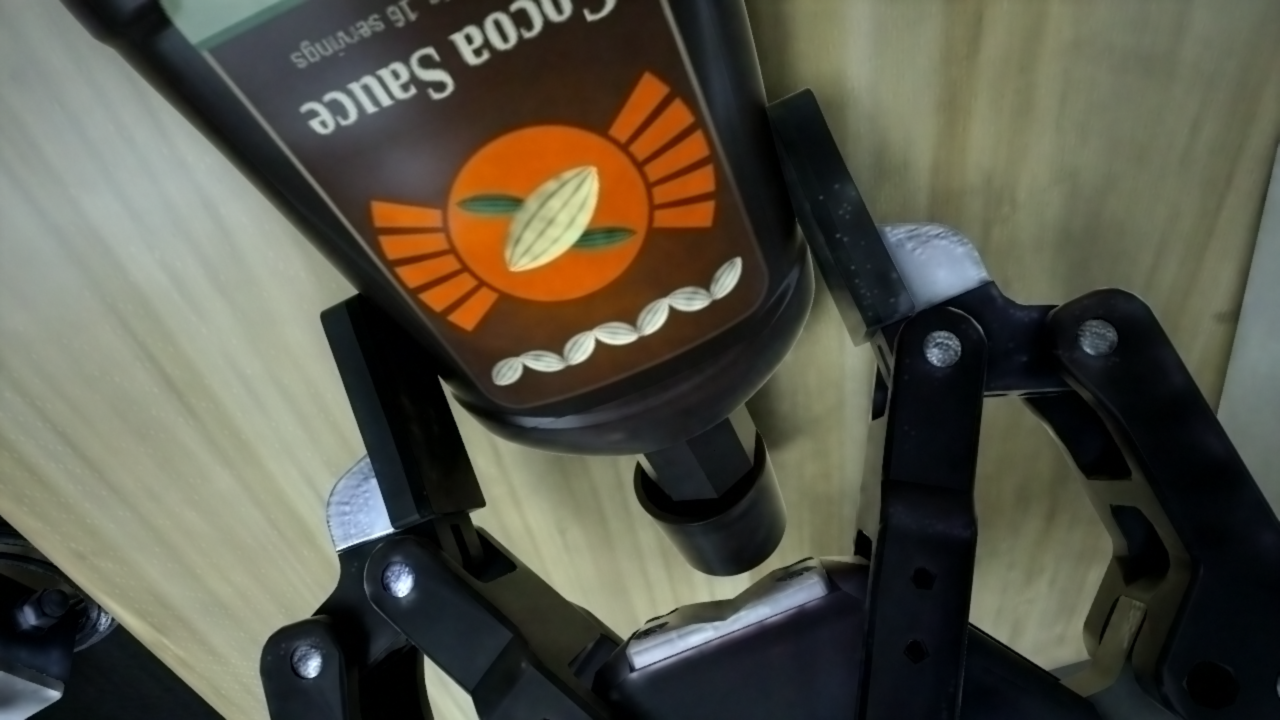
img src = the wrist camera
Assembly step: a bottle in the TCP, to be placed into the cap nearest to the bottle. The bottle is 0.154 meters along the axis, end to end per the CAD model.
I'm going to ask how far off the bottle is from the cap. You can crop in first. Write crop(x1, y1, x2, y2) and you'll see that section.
crop(320, 30, 900, 610)
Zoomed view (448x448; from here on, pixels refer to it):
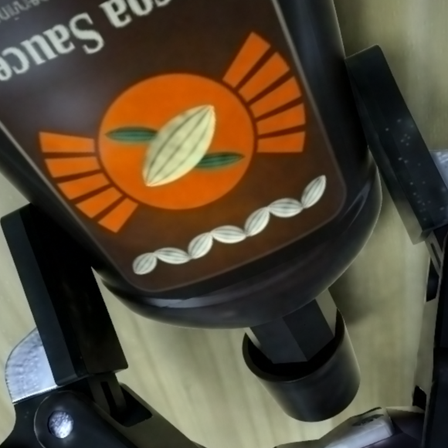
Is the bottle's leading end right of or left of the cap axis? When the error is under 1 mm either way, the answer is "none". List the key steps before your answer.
Leading end at (294, 325), cap at (291, 335)
Gap along the axis ≈ 3.2 mm
Pushed straight in, it lands at (298, 332)
Its miss has a component of 7.3 px right
Scale that way ≈ 3.43 px/mm
Offset = 7.3 / 3.43 = 2.1 mm
So: right
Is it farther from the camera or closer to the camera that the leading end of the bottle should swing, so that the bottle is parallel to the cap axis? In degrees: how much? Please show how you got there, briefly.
If it were straight, the bottle would be seen about 42° from end-on
It's seen about 39° from end-on
Its rear end leans 42 - 39 = 3° closer to the camera, so its leading end points farther from the camera
So: 3 deg closer
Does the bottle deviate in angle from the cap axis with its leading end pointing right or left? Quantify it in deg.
1 deg right
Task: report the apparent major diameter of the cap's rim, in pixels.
94
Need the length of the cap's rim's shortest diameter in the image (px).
71
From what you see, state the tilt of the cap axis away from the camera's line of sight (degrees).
41
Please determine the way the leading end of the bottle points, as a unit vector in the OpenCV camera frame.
[0.37, 0.63, 0.68]
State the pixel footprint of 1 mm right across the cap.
3.4
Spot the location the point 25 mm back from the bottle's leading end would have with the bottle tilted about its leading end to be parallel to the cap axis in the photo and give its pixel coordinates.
(265, 269)
